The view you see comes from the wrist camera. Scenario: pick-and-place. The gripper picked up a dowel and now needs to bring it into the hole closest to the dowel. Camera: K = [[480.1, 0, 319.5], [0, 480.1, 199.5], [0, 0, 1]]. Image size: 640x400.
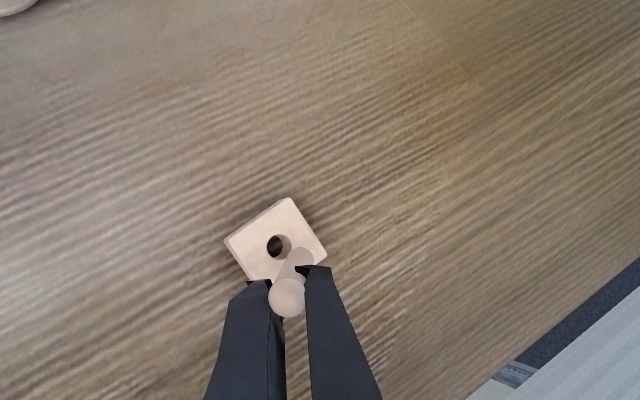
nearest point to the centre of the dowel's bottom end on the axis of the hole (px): (301,249)

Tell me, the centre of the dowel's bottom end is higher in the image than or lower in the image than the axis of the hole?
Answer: lower

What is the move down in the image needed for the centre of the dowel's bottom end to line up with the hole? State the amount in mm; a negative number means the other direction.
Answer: -4
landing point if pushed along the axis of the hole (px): (278,256)
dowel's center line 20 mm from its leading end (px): (295,271)
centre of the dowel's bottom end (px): (300,260)

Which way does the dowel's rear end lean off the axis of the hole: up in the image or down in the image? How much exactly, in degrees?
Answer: 6° down

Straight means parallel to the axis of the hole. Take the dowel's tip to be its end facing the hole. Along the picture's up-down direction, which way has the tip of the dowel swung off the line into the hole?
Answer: Upward
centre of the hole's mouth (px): (279,247)
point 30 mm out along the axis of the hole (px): (299,249)
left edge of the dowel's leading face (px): (286,260)
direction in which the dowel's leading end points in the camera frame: [0.02, -0.03, 1.00]
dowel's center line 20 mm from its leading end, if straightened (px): (318,263)
